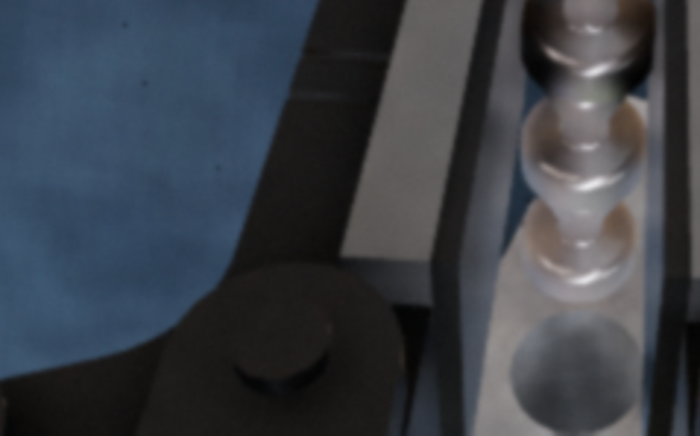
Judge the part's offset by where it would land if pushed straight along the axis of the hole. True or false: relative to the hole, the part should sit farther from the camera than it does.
False
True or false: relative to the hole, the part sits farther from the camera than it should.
True
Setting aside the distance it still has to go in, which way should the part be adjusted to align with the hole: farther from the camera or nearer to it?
Nearer
